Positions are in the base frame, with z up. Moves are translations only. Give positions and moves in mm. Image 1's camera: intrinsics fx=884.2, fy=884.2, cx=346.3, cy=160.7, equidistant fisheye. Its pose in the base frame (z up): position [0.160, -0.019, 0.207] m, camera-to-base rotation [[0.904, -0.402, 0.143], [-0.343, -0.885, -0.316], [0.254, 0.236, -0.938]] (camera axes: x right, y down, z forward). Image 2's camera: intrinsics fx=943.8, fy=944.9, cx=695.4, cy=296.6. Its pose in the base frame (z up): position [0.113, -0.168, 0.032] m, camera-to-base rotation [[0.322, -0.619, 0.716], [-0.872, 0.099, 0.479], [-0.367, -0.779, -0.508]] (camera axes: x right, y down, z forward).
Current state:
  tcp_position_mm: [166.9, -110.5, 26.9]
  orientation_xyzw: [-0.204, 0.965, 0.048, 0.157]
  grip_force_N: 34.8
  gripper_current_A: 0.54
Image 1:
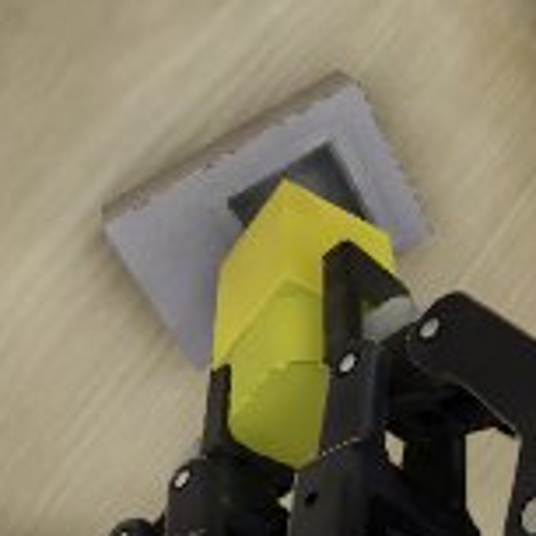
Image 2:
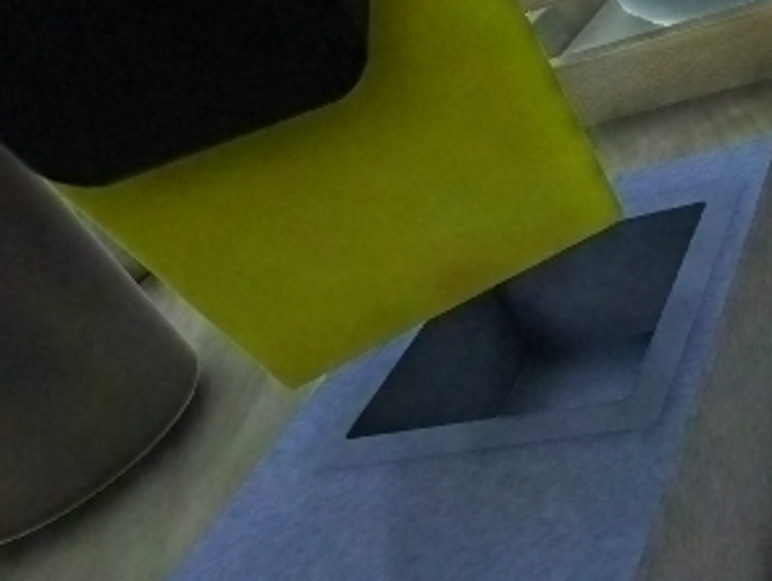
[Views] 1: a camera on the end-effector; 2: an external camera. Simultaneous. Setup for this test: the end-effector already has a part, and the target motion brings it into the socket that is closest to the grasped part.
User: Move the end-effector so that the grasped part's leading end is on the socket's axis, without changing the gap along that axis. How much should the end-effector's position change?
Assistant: [5.2, 0.3, 0.0]
